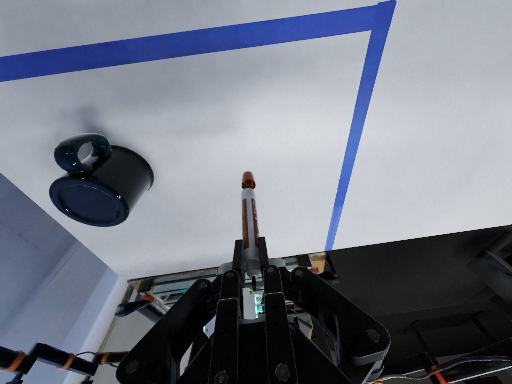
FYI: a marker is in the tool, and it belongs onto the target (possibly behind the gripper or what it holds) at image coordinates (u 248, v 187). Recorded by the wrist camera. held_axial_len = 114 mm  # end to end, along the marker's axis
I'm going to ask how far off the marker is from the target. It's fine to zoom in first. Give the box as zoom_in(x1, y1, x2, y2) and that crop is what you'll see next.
zoom_in(190, 140, 290, 240)
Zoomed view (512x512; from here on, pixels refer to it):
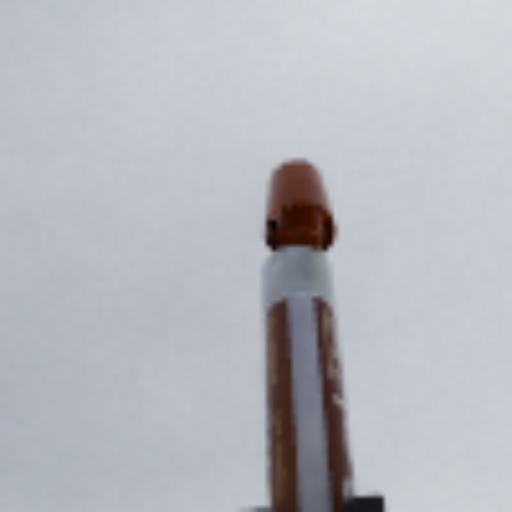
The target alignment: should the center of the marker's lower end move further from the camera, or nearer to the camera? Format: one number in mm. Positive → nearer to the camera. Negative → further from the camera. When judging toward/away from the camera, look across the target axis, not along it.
5.6
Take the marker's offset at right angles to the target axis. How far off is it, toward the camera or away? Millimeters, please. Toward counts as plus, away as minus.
-5.6 mm
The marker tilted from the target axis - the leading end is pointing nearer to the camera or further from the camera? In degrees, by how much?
nearer, 4°
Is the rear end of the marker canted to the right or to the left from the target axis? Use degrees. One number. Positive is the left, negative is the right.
1
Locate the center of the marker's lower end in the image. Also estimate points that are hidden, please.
[296, 272]
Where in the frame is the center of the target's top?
[301, 245]
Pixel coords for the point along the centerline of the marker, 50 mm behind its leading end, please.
[308, 435]
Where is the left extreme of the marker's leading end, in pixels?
[260, 275]
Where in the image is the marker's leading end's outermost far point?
[299, 298]
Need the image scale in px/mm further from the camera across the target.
3.3
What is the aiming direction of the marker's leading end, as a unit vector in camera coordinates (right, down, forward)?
[-0.08, -0.66, 0.74]
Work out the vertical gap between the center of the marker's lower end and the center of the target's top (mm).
3.3 mm
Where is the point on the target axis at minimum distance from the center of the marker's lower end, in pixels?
[302, 253]
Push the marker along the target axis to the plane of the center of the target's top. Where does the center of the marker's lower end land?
[296, 263]
